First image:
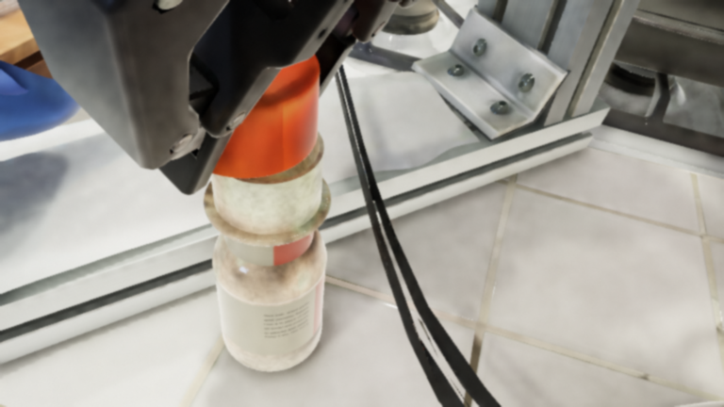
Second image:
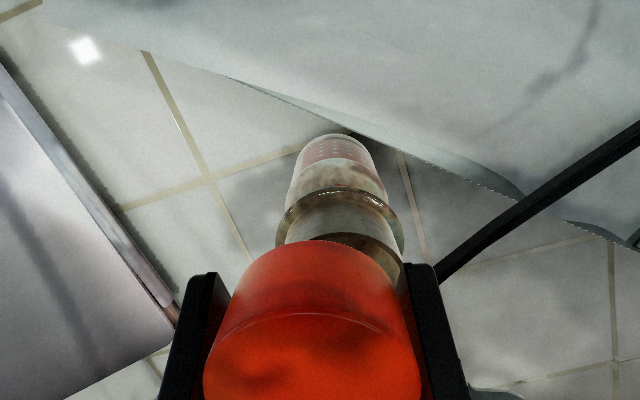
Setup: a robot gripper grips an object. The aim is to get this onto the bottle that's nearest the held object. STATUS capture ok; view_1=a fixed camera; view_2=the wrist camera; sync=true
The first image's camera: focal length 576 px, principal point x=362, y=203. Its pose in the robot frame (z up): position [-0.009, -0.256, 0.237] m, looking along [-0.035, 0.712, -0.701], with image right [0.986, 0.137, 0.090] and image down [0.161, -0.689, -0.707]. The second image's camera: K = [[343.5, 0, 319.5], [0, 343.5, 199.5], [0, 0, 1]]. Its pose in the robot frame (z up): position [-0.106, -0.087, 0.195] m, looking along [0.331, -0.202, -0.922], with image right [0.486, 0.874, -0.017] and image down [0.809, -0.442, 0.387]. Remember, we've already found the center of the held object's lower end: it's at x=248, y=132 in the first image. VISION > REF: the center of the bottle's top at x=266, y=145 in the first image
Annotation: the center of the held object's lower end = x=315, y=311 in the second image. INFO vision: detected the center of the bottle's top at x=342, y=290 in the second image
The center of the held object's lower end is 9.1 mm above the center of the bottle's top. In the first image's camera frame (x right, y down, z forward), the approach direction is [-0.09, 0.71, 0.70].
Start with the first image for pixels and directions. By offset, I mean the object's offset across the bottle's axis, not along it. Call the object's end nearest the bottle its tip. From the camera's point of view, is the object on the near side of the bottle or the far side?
The near side.
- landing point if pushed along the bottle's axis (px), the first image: x=249, y=155
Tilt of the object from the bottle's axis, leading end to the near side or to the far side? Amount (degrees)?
0°
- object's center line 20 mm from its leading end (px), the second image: x=312, y=377
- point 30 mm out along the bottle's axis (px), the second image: x=348, y=383
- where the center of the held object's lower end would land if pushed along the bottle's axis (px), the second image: x=316, y=289
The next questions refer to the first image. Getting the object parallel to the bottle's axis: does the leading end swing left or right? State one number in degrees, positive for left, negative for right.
0
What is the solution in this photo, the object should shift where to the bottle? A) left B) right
B
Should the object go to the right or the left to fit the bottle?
It should go to the right.
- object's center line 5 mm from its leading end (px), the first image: x=247, y=119
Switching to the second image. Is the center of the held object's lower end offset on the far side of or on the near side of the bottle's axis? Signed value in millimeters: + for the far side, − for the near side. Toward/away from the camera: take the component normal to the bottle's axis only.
-0.5
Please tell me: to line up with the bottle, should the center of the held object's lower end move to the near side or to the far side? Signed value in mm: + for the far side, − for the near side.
0.5
